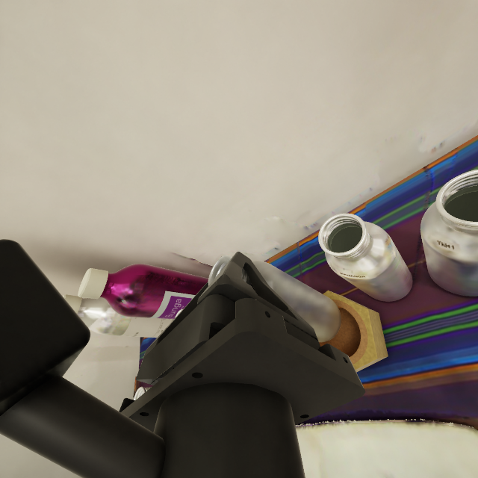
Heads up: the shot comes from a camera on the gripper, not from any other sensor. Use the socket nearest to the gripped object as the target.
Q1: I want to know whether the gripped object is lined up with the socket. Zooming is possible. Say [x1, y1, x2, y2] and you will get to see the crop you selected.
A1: [290, 260, 440, 410]
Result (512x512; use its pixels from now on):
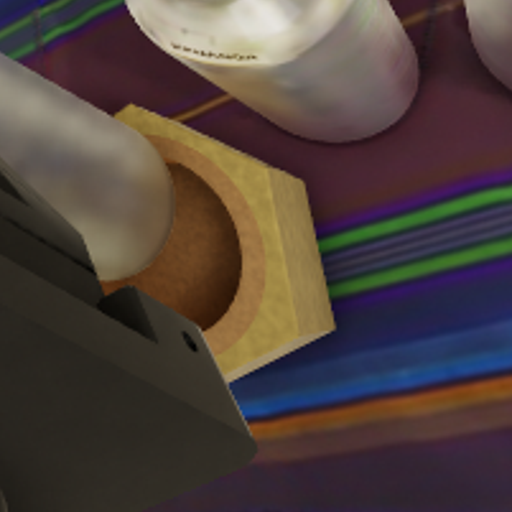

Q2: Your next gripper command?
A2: Tilt the gripped object's tail end 8 deg down in the image and 5 deg closer to the camera, pivoting on its leading end. Move the gripped object 1.2 cm down in the image and 1.2 cm closer to the camera. Then push it straight in.
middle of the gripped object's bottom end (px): (101, 198)
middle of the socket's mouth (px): (146, 241)
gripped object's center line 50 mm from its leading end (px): (16, 161)
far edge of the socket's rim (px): (66, 229)
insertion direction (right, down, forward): [0.70, 0.33, 0.64]
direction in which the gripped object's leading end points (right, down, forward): [0.74, 0.43, 0.52]
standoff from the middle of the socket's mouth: 0.7 cm
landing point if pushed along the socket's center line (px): (109, 199)
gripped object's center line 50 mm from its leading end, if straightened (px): (27, 185)
